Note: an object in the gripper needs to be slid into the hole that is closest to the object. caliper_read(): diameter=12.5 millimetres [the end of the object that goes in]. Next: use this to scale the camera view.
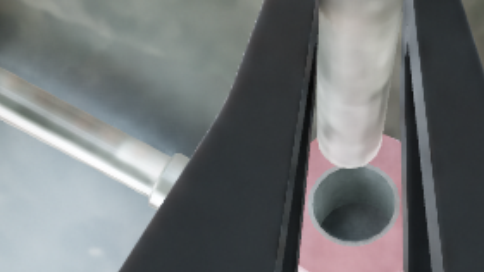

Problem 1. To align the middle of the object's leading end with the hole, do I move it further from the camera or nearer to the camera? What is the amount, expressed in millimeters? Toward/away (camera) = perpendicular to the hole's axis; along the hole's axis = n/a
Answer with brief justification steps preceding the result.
Leading end at [349, 139], hole at [353, 203]
Gap along the axis ≈ 29.0 mm
Pushed straight in, it lands at [353, 204]
Its miss has a component of 1.2 px nearer to the camera
Scale that way ≈ 4.17 px/mm
Offset = 1.2 / 4.17 = 0.3 mm
Final answer: 0.3 mm further

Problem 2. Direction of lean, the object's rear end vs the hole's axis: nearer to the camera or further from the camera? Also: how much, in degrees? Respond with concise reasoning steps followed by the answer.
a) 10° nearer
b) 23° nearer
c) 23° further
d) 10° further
If it were straight, the object would be seen about 29° from end-on
It's seen about 19° from end-on
Its rear end leans 29 - 19 = 10° nearer to the camera, so its leading end points further from the camera
Final answer: a

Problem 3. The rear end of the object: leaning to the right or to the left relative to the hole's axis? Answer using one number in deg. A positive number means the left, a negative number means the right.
-3
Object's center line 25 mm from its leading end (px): [353, 92]
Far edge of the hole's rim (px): [351, 166]
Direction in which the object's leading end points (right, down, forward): [-0.07, 0.43, 0.90]
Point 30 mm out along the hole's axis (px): [349, 135]
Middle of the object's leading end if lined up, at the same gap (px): [349, 138]
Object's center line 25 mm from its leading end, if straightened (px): [344, 71]
